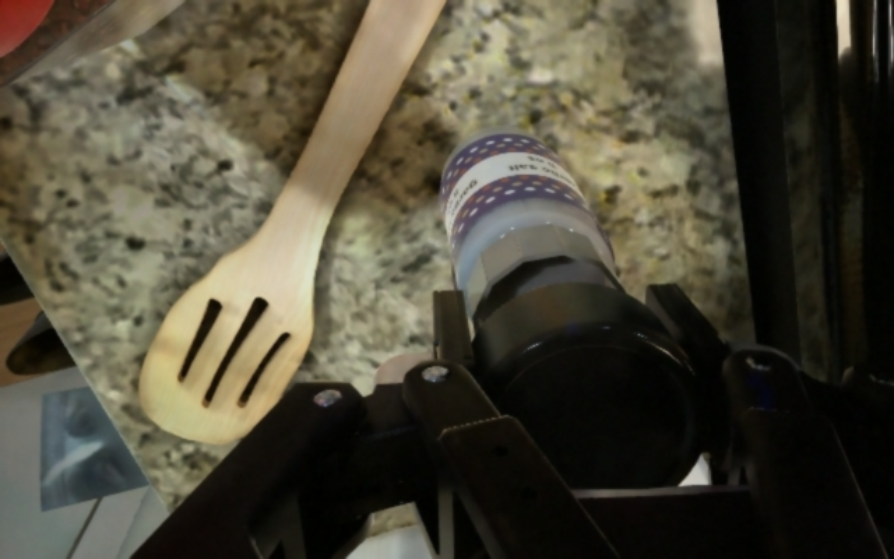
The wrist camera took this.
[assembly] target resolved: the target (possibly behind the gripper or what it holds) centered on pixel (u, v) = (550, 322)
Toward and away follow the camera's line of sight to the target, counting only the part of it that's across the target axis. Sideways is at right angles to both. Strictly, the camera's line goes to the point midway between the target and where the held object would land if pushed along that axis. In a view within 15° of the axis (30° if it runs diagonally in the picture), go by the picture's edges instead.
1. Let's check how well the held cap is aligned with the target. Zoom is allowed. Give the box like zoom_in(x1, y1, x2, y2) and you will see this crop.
zoom_in(290, 70, 730, 510)
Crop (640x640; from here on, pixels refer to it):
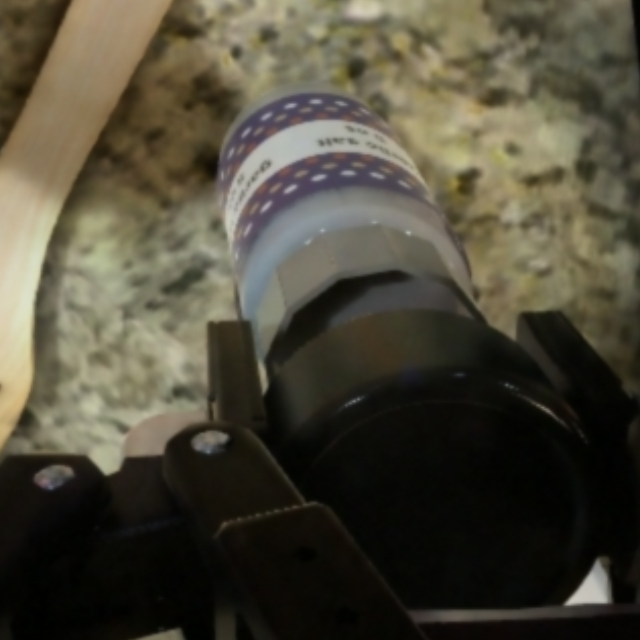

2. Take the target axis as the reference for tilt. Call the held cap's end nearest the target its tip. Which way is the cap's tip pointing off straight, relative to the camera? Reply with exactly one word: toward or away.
away

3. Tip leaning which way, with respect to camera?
Away from the camera.

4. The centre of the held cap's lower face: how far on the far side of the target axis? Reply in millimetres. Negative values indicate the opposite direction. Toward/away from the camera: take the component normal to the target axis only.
-3
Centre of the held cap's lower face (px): [402, 444]
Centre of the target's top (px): [378, 367]
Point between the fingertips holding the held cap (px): [379, 366]
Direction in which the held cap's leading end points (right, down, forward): [-0.04, -0.39, 0.92]
